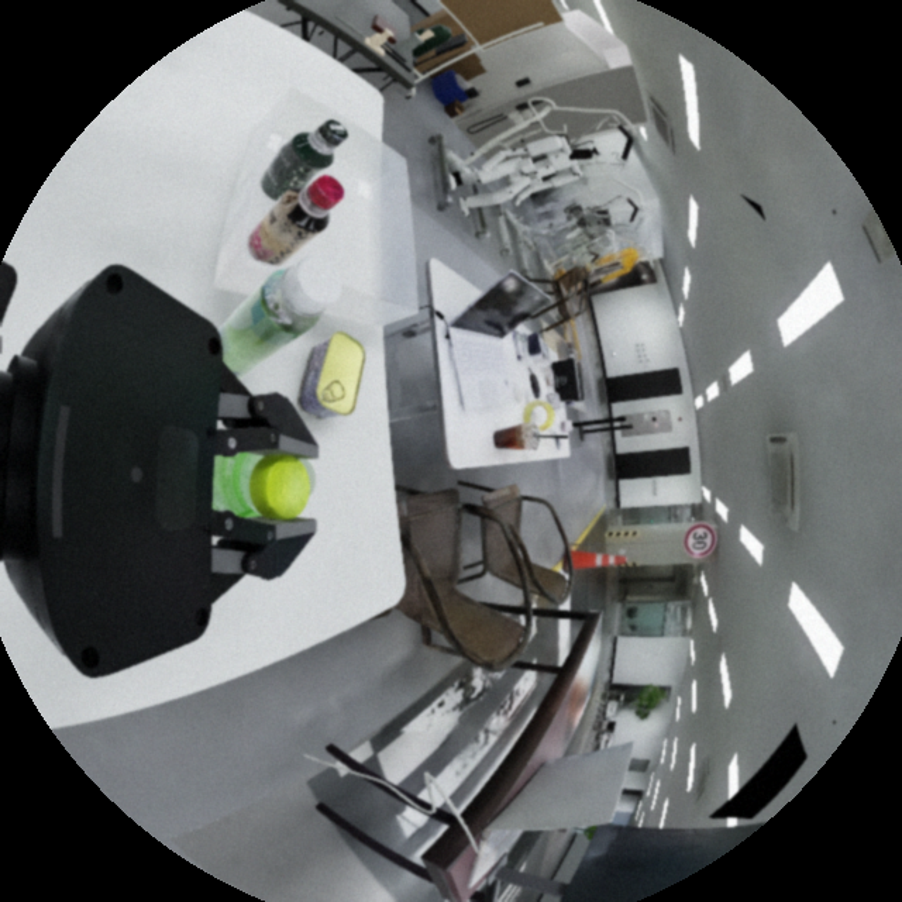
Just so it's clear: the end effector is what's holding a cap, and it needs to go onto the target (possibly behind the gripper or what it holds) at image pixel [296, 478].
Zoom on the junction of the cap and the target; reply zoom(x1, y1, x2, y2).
zoom(150, 420, 330, 600)
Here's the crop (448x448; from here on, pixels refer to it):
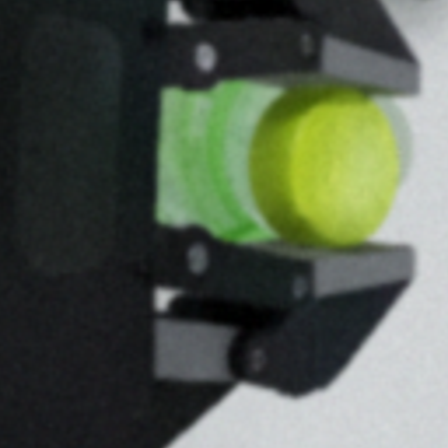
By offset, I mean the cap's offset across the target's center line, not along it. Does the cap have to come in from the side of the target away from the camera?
No
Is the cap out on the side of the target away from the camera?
No
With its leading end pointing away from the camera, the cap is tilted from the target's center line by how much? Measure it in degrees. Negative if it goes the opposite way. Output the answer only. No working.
-15
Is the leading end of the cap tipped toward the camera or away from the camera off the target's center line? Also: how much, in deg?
15 degrees toward
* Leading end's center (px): (309, 166)
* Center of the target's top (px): (365, 145)
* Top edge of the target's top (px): (363, 86)
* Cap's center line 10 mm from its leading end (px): (343, 167)
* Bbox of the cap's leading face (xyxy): [247, 86, 364, 246]
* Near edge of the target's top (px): (314, 147)
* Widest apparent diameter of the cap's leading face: 161 px
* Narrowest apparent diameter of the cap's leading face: 116 px
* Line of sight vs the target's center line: 30 degrees
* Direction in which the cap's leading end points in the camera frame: [-0.95, 0.05, 0.32]
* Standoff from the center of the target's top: 15.2 mm
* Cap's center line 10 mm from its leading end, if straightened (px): (332, 165)
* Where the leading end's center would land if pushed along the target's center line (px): (278, 166)
